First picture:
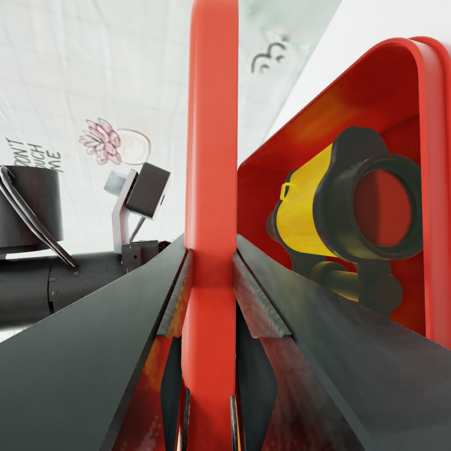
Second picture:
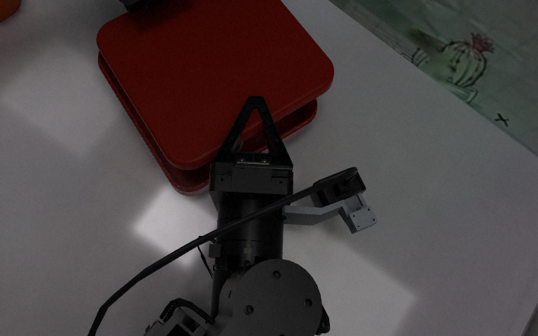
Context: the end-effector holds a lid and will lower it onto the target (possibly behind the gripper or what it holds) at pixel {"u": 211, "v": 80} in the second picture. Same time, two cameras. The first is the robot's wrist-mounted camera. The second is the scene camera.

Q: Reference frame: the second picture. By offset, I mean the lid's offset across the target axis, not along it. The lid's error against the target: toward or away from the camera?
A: Away
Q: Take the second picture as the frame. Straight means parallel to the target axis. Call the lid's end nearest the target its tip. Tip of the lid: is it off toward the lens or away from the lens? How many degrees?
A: Toward the lens, 11°
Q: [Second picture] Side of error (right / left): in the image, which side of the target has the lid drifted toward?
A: Right
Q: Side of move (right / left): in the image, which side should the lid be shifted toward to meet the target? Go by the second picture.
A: Left
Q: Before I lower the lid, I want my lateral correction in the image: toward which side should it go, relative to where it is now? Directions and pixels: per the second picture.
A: The left.
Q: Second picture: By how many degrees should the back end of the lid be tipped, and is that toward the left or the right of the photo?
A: 9°, toward the right.
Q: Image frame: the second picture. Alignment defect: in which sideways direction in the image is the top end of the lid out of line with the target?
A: Left
